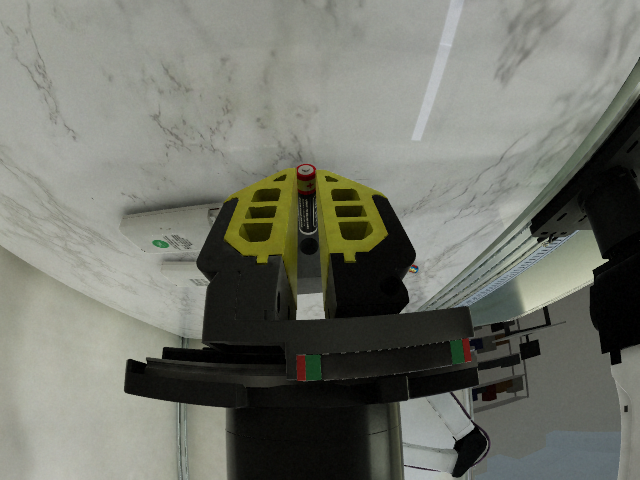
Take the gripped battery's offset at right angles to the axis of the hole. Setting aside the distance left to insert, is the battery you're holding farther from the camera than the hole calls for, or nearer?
Farther
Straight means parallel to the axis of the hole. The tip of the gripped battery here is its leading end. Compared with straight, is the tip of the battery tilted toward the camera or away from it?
The tip is tilted 10° toward the camera.
